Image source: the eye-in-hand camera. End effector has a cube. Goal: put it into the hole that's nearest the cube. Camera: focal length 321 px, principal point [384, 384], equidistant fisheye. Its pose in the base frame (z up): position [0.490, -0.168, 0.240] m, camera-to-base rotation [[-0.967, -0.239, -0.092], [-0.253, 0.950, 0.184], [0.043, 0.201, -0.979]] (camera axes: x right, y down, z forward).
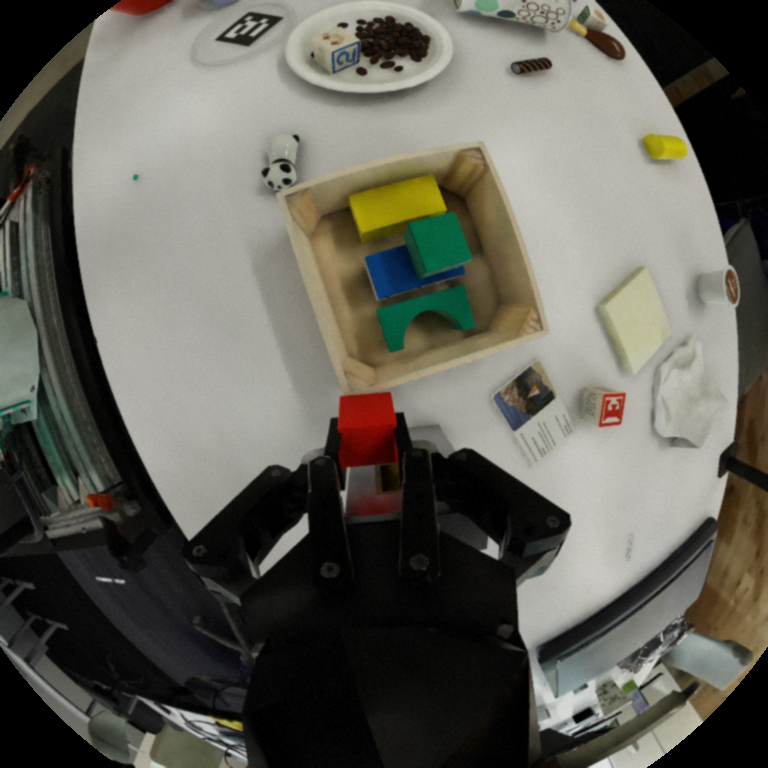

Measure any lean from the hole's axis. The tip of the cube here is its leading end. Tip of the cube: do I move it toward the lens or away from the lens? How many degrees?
Toward the lens, 19°
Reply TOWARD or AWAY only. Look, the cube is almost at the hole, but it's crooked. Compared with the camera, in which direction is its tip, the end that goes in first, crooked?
AWAY
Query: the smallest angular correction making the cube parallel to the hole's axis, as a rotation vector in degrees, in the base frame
[18, 6, 1]
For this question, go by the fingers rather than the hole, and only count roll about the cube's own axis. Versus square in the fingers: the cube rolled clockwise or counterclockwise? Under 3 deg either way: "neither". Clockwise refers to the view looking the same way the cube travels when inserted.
neither
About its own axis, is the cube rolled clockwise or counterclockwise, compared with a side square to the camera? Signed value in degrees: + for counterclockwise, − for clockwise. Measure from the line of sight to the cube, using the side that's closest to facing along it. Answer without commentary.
-1
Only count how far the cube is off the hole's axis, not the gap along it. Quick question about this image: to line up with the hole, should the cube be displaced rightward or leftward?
It should be displaced rightward.
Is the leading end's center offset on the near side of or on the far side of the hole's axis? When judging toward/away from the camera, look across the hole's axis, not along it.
far side
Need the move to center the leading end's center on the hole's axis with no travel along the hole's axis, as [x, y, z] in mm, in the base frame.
[-18.1, -6.6, 12.0]
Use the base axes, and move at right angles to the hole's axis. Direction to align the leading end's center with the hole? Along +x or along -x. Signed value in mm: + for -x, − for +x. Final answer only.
18
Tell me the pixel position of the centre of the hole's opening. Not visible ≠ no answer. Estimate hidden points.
[407, 474]
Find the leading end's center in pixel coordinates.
[370, 447]
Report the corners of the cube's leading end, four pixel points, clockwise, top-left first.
[345, 433], [392, 429], [398, 463], [344, 468]
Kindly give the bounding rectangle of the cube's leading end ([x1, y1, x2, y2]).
[344, 429, 398, 468]
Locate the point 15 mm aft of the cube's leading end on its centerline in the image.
[368, 427]
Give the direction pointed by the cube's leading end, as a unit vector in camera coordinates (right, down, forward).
[0.05, 0.86, 0.51]
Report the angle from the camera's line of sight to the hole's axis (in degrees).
62 deg
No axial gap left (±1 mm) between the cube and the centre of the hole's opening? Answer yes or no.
no
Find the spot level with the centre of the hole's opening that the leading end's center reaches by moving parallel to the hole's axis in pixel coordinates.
[372, 468]
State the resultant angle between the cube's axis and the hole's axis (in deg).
19 deg
